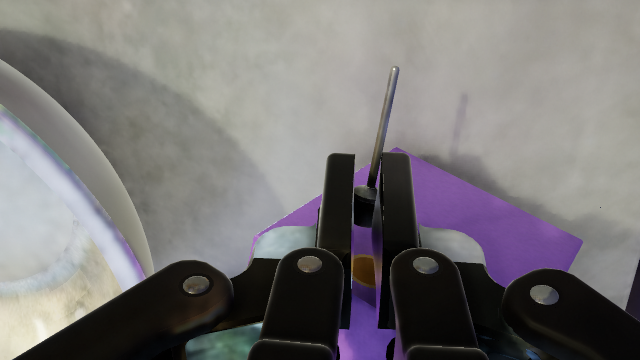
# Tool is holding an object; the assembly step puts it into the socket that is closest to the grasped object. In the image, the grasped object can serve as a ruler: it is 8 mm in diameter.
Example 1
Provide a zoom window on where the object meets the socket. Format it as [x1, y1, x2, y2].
[220, 40, 500, 320]
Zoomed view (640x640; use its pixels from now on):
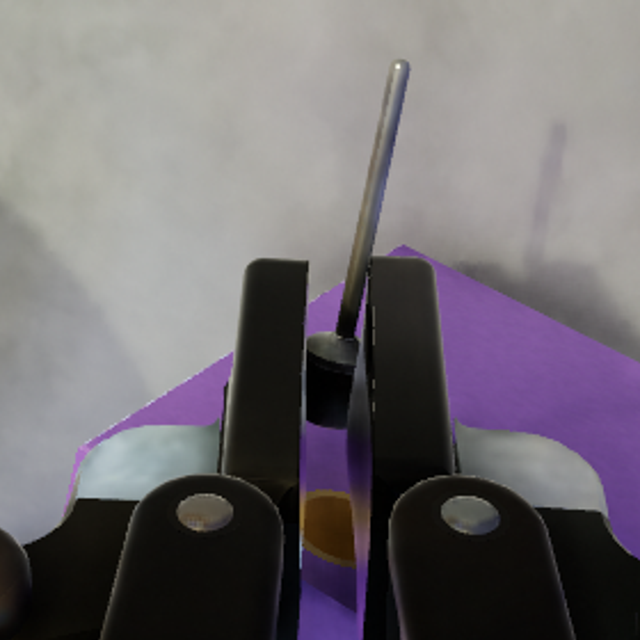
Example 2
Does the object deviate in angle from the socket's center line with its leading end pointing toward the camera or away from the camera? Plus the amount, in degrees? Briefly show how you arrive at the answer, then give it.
If it were straight, the object would be seen about 58° from end-on
It's seen about 66° from end-on
Its rear end leans 66 - 58 = 8° away from the camera, so its leading end points toward the camera
=> toward, 8°
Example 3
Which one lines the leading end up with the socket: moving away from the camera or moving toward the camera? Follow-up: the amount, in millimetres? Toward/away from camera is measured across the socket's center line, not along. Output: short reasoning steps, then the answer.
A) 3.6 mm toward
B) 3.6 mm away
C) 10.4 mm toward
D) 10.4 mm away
Leading end at (327, 416), socket at (343, 528)
Gap along the axis ≈ 10.4 mm
Pushed straight in, it lands at (302, 492)
Its miss has a component of 19.8 px away from the camera
Scale that way ≈ 5.48 px/mm
Offset = 19.8 / 5.48 = 3.6 mm
=> A
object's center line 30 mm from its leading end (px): (384, 142)
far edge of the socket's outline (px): (352, 500)
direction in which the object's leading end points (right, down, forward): [-0.16, 0.92, 0.36]
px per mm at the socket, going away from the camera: 5.6
